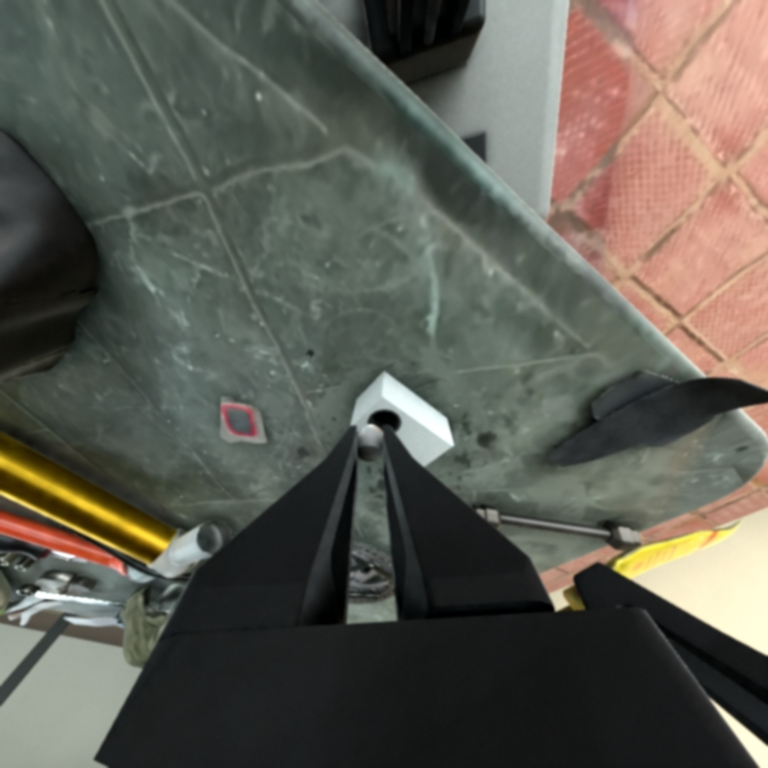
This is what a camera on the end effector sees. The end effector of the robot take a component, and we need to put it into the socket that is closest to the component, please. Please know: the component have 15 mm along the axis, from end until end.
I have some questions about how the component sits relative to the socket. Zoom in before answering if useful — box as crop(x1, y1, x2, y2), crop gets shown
crop(300, 370, 420, 490)
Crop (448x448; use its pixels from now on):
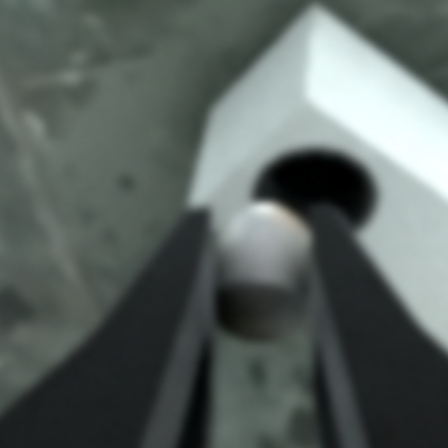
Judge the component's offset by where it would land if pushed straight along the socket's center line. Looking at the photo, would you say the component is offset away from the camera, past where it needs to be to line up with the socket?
No
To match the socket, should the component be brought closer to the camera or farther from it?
Farther
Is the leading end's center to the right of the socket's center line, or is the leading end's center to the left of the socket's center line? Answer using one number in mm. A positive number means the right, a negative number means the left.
-6.6
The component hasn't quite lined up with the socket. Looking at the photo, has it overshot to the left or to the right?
It has overshot to the left.
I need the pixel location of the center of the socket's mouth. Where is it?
(315, 197)
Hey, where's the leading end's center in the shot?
(265, 225)
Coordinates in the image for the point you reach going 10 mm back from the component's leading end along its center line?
(258, 282)
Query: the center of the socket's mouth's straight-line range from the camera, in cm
14.4 cm
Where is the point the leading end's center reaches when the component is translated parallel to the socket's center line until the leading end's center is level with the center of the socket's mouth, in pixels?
(275, 150)
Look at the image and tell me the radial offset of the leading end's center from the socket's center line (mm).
10.5 mm
